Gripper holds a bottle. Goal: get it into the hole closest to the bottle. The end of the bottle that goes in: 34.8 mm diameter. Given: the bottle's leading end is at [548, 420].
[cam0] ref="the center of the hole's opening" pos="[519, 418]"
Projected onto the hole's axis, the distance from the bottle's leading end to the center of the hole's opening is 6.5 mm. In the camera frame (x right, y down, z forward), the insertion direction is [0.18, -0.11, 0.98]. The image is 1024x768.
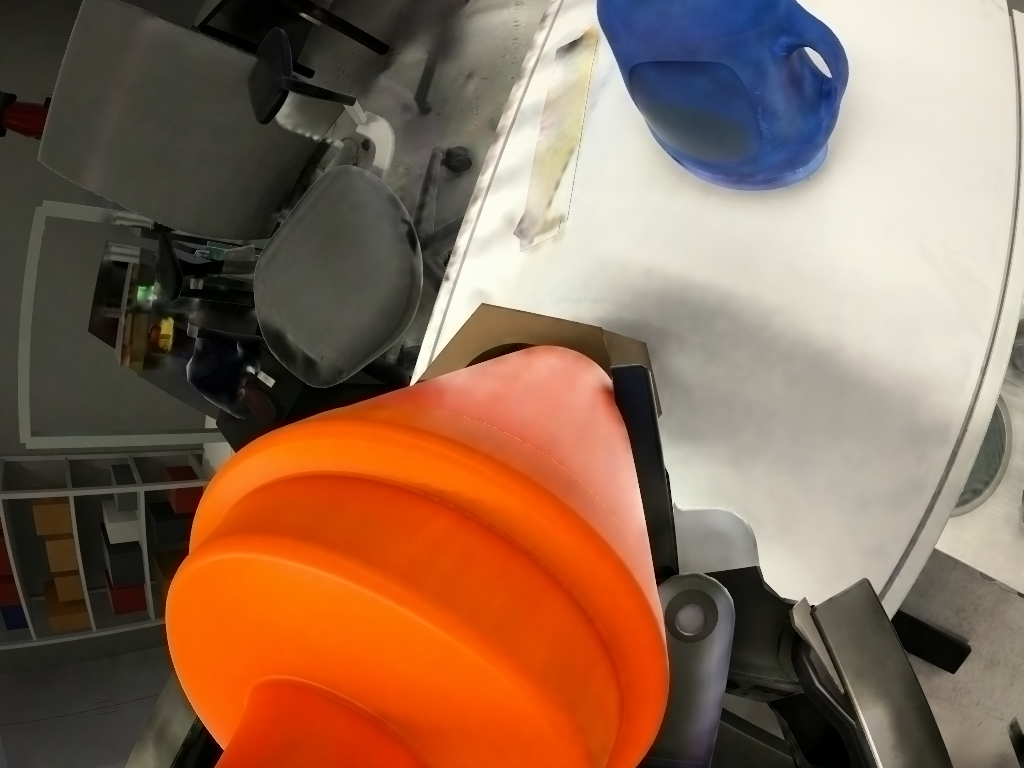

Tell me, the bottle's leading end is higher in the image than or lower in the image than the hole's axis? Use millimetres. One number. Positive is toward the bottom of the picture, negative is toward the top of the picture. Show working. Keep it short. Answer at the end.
Leading end at [548, 420], hole at [519, 418]
Gap along the axis ≈ 6.5 mm
Pushed straight in, it lands at [551, 415]
Its miss has a component of 3.6 px toward the top of the picture
Scale that way ≈ 3.99 px/mm
Offset = 3.6 / 3.99 = 0.9 mm
Answer: -0.9
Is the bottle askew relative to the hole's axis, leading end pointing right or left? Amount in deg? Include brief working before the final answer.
Leading end at [548, 420]
50 mm back along its center line: [503, 496]
If it were straight, that would be at [505, 490]
The difference has a component of 1.7 px left
At about 7.54 px/mm, that's 1.7 / 7.54 = 0.2 mm
Its back end leans asin(0.2 / 50) = 0° that way
Answer: 0°
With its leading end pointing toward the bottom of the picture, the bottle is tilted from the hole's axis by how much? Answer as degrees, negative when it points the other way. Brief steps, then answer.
Leading end at [548, 420]
50 mm back along its center line: [503, 496]
If it were straight, that would be at [505, 490]
The difference has a component of 6.2 px toward the bottom of the picture
At about 7.17 px/mm, that's 6.2 / 7.17 = 0.9 mm
Its back end leans asin(0.9 / 50) = 1° that way, so its leading end points toward the top of the picture
Answer: -1
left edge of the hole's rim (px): [447, 415]
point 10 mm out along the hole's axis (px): [511, 426]
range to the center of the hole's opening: 11.8 cm
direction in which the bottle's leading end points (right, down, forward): [0.19, -0.12, 0.97]
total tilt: 1°
